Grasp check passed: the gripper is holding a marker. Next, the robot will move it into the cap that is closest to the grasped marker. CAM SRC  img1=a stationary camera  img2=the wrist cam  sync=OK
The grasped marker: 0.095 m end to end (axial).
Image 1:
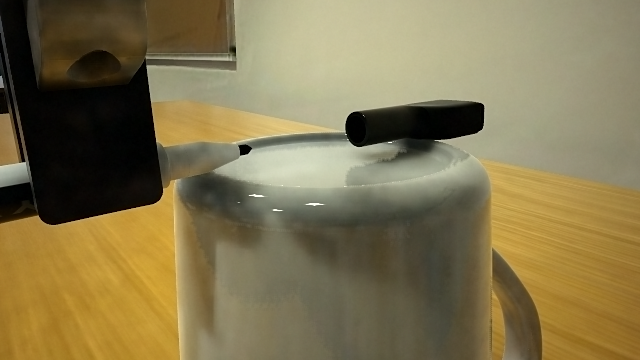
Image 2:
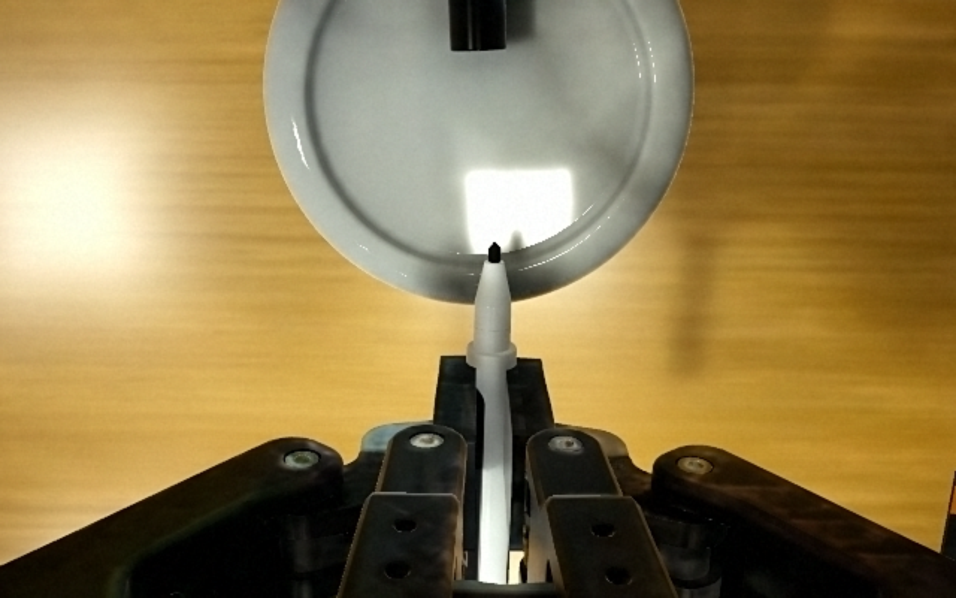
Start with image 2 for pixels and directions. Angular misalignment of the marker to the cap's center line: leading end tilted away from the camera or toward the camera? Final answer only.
toward
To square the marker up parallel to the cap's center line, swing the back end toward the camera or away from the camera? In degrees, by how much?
toward, 2 degrees
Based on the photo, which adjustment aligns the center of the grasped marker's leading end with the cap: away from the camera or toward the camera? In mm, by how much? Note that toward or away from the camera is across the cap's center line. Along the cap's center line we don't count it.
0 mm
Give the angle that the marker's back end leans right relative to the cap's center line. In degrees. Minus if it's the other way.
-4
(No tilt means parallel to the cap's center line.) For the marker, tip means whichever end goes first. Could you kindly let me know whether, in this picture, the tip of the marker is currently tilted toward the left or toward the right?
The tip is tilted toward the right.
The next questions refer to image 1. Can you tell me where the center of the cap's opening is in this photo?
[356, 129]
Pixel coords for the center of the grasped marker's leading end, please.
[252, 148]
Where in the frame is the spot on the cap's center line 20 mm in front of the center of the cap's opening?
[297, 139]
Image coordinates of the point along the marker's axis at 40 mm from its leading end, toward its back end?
[63, 182]
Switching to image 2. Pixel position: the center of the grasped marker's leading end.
[494, 240]
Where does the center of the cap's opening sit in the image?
[478, 50]
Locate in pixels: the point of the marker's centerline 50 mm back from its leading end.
[487, 478]
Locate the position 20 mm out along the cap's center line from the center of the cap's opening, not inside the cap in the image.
[482, 164]
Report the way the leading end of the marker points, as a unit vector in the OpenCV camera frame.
[0.02, -0.95, -0.32]
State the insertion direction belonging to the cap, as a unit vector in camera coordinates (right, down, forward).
[-0.04, -0.96, -0.29]
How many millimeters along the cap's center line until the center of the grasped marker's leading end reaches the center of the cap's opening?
34 mm
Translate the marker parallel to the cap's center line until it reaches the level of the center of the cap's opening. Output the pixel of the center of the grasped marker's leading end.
[488, 50]
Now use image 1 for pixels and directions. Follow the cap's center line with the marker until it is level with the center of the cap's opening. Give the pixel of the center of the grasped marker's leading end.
[360, 130]
